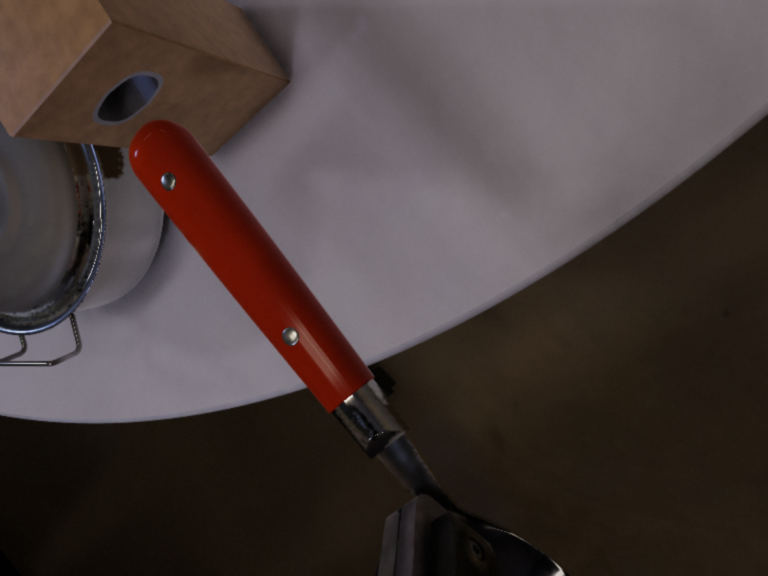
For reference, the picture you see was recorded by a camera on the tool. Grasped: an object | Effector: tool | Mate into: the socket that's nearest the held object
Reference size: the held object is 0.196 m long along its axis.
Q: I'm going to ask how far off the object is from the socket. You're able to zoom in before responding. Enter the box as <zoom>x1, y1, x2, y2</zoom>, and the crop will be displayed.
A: <zoom>0, 0, 450, 450</zoom>
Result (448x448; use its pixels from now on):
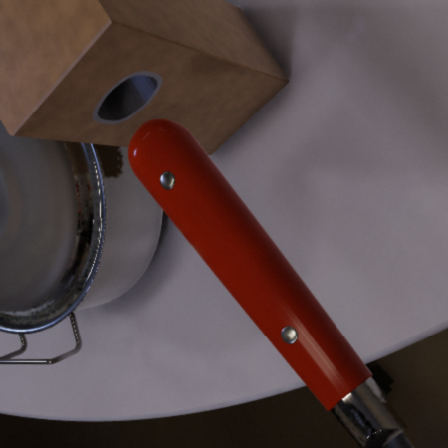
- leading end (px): (143, 129)
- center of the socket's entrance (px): (127, 98)
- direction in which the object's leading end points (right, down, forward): [-0.63, -0.77, 0.13]
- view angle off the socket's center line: 60 deg
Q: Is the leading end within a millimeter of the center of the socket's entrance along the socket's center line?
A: no
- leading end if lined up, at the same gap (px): (154, 140)
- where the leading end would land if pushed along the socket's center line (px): (115, 85)
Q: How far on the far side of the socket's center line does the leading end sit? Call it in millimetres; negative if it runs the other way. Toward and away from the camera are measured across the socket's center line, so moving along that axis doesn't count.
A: -8.2
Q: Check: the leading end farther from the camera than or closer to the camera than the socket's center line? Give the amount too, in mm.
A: 8.2 mm closer
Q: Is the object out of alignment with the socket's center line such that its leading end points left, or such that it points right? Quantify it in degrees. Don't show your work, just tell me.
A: 5 deg left
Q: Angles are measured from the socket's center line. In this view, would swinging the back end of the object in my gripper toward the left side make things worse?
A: No
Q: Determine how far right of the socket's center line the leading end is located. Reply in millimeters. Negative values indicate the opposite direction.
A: -0.8
